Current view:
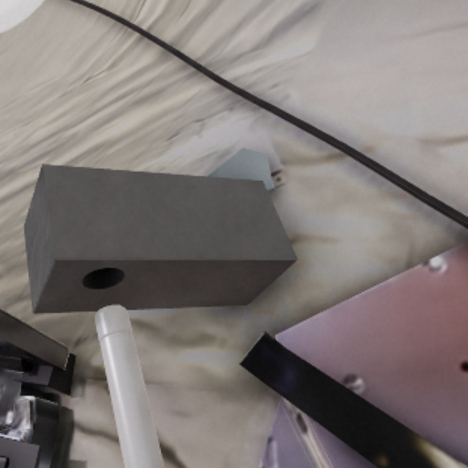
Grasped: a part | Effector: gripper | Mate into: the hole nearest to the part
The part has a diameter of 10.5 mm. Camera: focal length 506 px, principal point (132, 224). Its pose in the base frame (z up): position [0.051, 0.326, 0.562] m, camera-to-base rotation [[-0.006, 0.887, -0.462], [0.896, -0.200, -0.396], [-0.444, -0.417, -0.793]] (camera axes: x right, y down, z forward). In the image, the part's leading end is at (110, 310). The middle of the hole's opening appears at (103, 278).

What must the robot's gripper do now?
Shift the part 5 mm further from the camera. Then slide it straight in.
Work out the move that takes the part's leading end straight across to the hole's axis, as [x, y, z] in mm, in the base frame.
[0.5, -2.1, -4.5]
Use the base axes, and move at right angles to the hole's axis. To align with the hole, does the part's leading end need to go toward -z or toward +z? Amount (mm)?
5 mm -z
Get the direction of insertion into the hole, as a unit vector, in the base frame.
[-0.97, -0.23, 0.00]
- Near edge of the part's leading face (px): (108, 303)
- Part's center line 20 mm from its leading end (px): (123, 371)
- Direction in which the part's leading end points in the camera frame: [-0.22, -0.82, 0.52]
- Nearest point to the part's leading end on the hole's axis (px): (110, 316)
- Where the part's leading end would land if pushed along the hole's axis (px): (102, 271)
